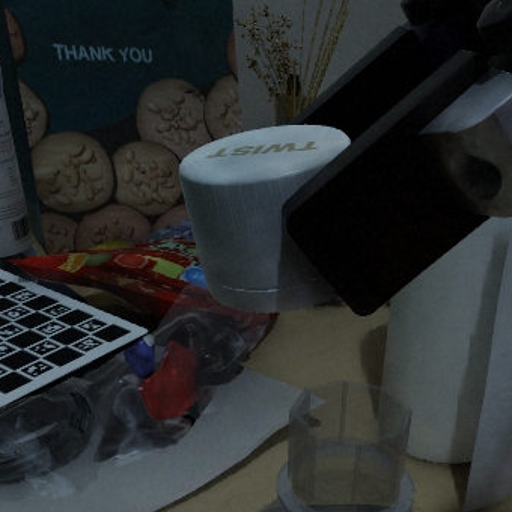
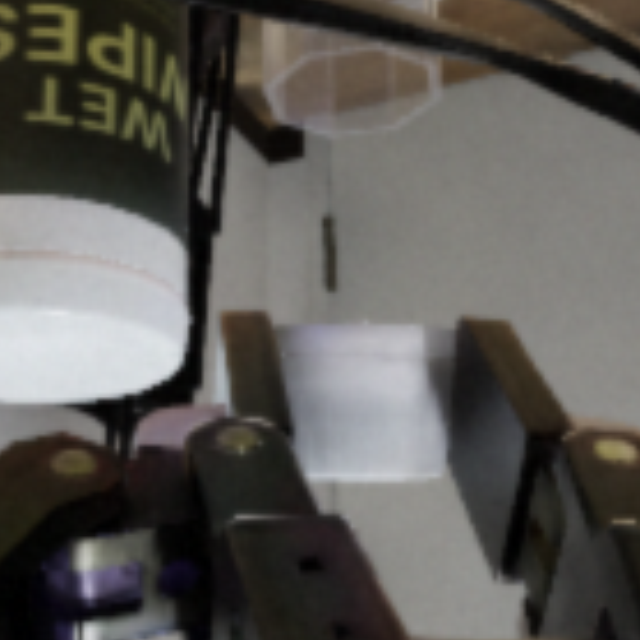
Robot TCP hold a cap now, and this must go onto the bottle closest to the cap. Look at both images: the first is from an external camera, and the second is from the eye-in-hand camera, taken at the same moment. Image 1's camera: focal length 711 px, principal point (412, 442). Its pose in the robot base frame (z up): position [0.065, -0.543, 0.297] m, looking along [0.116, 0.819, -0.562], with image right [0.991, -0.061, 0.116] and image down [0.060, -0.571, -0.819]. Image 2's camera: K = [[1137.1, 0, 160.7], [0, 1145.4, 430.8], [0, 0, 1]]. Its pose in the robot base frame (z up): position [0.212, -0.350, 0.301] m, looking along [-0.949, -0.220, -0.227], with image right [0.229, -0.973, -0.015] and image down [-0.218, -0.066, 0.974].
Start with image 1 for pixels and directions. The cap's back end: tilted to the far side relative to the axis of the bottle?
no
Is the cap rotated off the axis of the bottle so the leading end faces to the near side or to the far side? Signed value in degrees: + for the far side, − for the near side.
3
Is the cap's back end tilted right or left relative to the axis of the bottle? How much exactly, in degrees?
left, 14°
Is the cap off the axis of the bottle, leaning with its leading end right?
yes
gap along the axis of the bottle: 32.3 mm
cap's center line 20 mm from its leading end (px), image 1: (267, 159)
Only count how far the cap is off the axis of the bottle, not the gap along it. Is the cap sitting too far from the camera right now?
No
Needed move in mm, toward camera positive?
-3.4 mm
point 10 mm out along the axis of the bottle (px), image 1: (355, 370)
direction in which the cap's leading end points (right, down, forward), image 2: [0.01, -1.00, -0.01]
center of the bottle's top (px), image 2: (353, 94)
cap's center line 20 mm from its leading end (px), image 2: (346, 463)
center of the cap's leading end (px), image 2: (347, 332)
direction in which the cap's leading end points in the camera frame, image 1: [0.11, 0.77, 0.62]
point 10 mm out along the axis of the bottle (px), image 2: (355, 156)
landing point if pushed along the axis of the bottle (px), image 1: (290, 416)
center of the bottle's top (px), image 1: (351, 410)
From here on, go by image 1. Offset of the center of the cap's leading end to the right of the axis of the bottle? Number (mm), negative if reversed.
-13.0
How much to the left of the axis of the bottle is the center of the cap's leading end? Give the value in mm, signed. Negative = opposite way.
13.0
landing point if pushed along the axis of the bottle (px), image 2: (343, 137)
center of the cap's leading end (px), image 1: (293, 269)
